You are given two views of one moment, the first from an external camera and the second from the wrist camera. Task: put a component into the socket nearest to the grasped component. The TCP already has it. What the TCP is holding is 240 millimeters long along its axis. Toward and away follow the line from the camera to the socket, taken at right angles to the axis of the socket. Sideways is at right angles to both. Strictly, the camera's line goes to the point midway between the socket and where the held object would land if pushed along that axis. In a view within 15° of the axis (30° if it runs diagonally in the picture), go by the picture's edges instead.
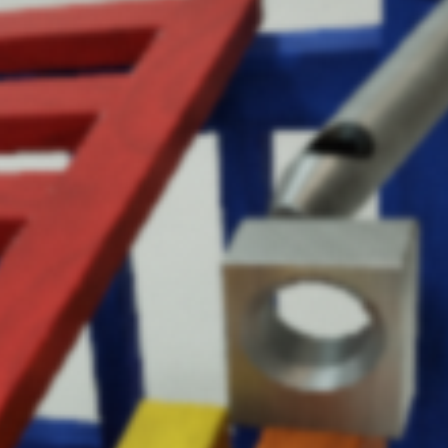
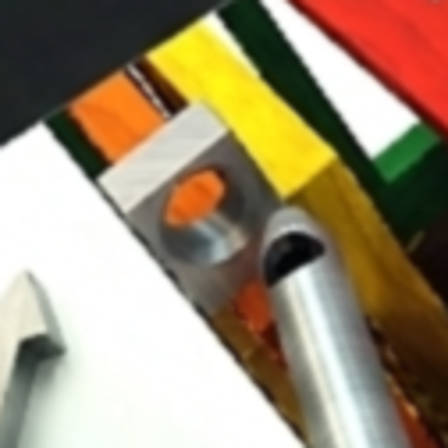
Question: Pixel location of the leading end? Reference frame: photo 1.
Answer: (290, 225)

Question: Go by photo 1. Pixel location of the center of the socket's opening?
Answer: (327, 289)

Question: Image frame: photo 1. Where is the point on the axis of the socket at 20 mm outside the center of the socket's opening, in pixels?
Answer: (365, 187)

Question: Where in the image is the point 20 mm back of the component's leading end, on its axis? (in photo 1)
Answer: (380, 124)

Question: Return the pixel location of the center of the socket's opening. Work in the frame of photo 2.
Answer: (210, 214)

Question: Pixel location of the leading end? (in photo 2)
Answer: (288, 225)

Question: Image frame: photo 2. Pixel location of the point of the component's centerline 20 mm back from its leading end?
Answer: (327, 342)

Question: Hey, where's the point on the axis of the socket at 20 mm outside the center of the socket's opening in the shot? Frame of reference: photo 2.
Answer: (290, 305)

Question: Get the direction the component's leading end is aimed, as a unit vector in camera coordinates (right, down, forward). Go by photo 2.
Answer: [-0.23, -0.50, 0.83]

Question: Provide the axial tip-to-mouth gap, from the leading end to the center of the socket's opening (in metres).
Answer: 0.0107

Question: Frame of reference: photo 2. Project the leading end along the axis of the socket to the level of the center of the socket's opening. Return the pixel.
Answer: (245, 179)

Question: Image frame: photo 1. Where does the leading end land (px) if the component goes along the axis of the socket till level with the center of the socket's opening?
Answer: (265, 281)

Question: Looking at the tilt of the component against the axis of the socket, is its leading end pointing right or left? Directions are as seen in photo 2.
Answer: right

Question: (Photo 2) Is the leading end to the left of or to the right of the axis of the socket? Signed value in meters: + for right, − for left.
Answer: 0.0051

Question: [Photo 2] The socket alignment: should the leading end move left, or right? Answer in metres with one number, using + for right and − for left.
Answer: -0.0051

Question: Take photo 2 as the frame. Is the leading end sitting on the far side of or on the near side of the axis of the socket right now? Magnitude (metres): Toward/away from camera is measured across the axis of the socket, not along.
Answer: 0.0003 m to the near side

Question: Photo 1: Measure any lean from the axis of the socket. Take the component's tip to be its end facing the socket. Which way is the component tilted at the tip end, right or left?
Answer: Left

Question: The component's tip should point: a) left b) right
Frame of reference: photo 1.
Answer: b
